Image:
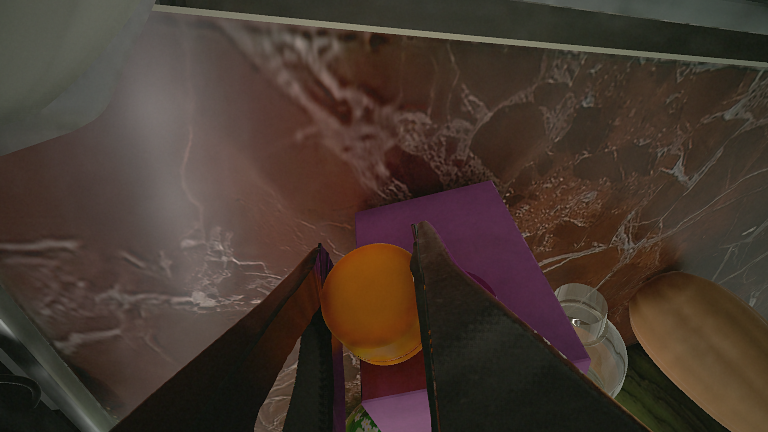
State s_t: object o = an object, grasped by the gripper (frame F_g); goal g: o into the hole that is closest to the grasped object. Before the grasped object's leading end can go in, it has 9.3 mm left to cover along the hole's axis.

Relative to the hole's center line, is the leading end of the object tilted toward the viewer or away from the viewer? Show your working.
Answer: Leading end at (387, 312)
10 mm back along its center line: (378, 299)
If it were straight, that would be at (379, 293)
The difference has a component of 5.1 px toward the viewer
At about 2.89 px/mm, that's 5.1 / 2.89 = 1.8 mm
Its back end leans asin(1.8 / 10) = 10° that way, so its leading end points away from the viewer
Answer: away

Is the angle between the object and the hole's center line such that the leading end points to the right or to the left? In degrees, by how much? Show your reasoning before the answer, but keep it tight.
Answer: Leading end at (387, 312)
10 mm back along its center line: (378, 299)
If it were straight, that would be at (379, 293)
The difference has a component of 2.5 px to the left
At about 3.53 px/mm, that's 2.5 / 3.53 = 0.7 mm
Its back end leans asin(0.7 / 10) = 4° that way, so its leading end points to the right
Answer: right, 4°

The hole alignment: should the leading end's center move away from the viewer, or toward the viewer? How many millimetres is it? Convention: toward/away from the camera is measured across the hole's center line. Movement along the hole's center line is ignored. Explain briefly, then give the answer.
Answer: Leading end at (387, 312), hole at (448, 307)
Gap along the axis ≈ 9.3 mm
Pushed straight in, it lands at (393, 328)
Its miss has a component of 4.3 px toward the viewer
Scale that way ≈ 2.75 px/mm
Offset = 4.3 / 2.75 = 1.6 mm
Answer: away, 1.6 mm
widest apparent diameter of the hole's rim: 99 px
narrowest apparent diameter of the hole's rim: 86 px
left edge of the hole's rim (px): (401, 321)
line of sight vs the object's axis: 26°
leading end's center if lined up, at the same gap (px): (444, 291)
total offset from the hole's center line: 18.7 mm
